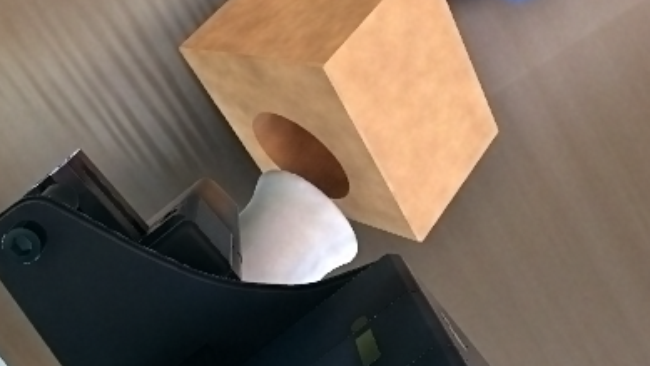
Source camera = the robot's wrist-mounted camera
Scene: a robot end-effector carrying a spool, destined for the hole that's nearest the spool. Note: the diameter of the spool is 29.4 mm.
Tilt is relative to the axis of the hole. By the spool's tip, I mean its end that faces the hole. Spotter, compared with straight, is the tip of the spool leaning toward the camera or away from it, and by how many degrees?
Away from the camera, 5°
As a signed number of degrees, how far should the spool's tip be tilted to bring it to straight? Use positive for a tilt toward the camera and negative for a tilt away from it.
+5°
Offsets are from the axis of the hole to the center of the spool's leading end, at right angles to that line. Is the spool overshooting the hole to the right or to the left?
right
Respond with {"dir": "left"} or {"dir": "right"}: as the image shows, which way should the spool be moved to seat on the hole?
{"dir": "left"}
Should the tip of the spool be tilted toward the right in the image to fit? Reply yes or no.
no
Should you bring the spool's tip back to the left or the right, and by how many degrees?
The left, 3°
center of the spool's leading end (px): [307, 214]
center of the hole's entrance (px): [299, 156]
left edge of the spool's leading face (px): [262, 173]
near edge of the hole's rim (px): [314, 135]
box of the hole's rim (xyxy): [252, 112, 349, 198]
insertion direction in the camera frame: [0.61, -0.67, 0.43]
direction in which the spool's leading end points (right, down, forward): [0.62, -0.61, 0.50]
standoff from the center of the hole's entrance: 10.3 mm
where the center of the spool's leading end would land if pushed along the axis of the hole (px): [332, 184]
